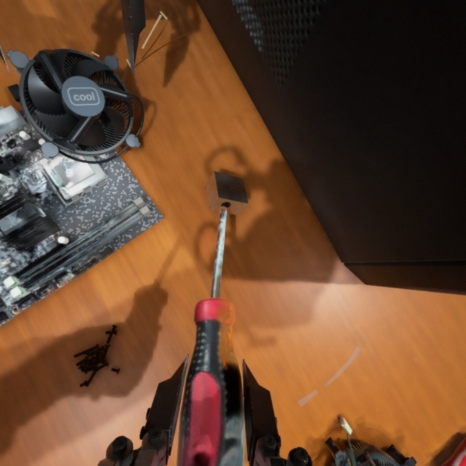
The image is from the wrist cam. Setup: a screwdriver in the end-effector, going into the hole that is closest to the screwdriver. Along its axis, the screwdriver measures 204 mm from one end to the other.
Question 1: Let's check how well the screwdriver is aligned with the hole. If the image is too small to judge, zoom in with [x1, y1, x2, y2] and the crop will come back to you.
[180, 170, 280, 270]
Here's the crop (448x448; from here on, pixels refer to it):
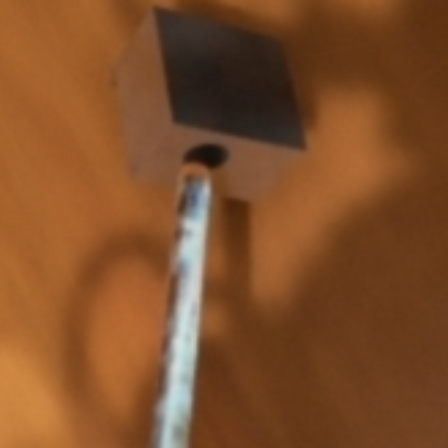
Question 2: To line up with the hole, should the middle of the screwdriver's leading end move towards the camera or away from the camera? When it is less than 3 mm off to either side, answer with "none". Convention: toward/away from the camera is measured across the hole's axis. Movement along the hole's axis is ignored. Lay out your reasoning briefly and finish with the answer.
Leading end at (194, 170), hole at (206, 157)
Gap along the axis ≈ 9.8 mm
Pushed straight in, it lands at (188, 134)
Its miss has a component of 25.8 px towards the camera
Scale that way ≈ 2.7 px/mm
Offset = 25.8 / 2.7 = 9.6 mm
=> away
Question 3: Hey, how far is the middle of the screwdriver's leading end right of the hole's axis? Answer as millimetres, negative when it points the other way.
-2.9
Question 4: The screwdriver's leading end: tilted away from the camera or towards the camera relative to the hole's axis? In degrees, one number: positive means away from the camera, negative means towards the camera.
6
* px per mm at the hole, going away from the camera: 2.6
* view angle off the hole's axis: 54 deg
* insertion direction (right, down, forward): [-0.16, -0.85, 0.49]
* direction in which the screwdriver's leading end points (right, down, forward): [0.01, -0.82, 0.57]
